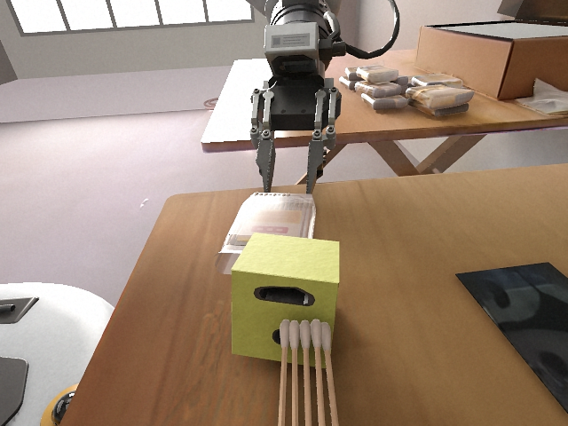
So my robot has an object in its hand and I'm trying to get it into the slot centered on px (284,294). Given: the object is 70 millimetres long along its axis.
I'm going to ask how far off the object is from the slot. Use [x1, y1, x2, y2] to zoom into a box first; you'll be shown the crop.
[200, 226, 400, 426]
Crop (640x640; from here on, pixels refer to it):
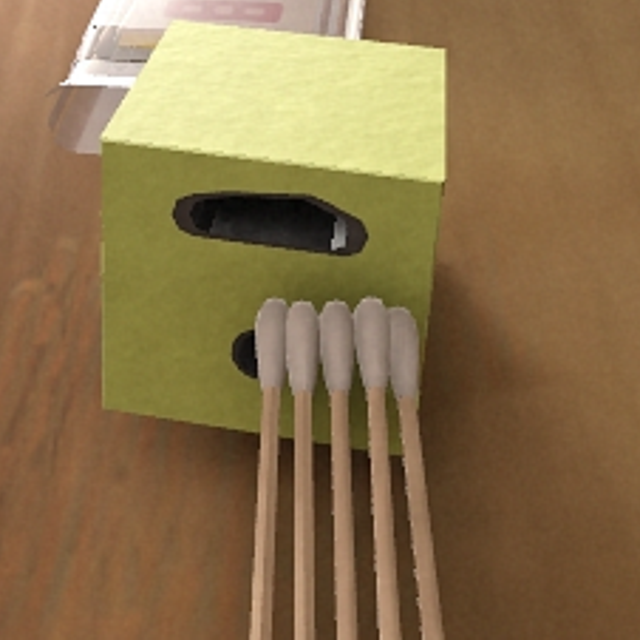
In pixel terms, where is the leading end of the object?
[335, 301]
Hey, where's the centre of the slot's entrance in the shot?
[269, 218]
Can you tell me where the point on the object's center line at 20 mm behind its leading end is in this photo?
[339, 440]
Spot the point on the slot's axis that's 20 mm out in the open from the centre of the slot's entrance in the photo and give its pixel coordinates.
[241, 318]
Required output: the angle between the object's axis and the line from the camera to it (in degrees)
48
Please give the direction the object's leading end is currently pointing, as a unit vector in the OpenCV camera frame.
[0.03, -0.50, 0.86]
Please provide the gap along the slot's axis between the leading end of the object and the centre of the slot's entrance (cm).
0.3
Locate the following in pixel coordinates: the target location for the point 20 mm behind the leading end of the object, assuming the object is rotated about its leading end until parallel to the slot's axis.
[318, 415]
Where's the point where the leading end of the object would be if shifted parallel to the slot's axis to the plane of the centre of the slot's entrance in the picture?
[337, 287]
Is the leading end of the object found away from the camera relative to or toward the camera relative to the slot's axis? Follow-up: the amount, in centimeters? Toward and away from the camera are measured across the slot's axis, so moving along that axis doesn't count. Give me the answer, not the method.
0.8 cm away
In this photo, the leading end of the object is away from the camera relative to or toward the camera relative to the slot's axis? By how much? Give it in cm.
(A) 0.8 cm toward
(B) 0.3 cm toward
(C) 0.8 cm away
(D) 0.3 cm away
C
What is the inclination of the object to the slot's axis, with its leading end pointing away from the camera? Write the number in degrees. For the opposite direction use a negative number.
-9
